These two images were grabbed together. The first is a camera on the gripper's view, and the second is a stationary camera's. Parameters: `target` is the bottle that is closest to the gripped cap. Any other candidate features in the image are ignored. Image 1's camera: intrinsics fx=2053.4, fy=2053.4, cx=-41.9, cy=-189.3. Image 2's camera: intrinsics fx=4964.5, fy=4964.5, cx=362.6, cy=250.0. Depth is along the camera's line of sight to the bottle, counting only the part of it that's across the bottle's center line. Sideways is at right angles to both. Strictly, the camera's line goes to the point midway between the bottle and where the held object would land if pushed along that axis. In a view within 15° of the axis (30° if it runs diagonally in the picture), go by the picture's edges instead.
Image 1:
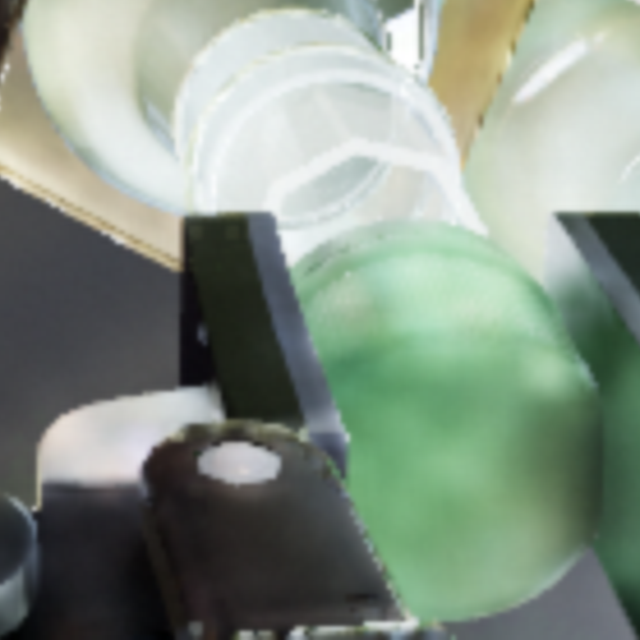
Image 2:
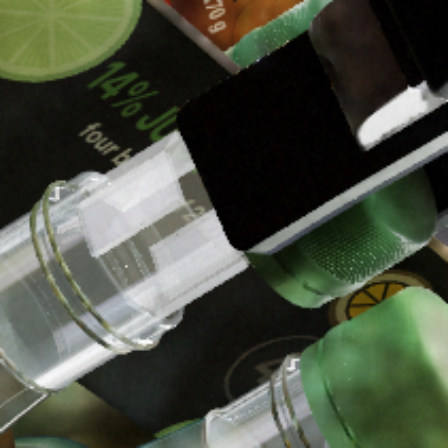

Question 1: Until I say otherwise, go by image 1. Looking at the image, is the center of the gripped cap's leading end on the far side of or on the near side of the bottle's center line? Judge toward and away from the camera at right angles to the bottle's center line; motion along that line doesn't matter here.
far side
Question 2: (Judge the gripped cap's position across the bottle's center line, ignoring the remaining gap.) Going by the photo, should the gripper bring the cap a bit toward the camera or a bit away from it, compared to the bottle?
A bit toward the camera, 7 mm.
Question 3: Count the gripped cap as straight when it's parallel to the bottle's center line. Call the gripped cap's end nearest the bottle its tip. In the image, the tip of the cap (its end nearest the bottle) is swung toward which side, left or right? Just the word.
right
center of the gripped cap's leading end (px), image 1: (403, 356)
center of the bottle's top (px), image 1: (366, 253)
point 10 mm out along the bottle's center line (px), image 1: (396, 304)
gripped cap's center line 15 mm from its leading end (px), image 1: (440, 453)
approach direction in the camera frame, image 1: [-0.04, -0.19, 0.98]
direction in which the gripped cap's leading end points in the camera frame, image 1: [0.03, -0.23, 0.97]
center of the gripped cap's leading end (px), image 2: (271, 225)
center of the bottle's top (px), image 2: (211, 198)
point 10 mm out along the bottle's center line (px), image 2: (272, 161)
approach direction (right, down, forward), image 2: [-0.81, 0.49, 0.33]
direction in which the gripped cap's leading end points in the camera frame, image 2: [-0.79, 0.46, 0.40]
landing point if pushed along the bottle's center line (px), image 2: (239, 244)
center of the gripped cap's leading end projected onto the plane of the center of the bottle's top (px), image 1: (387, 328)
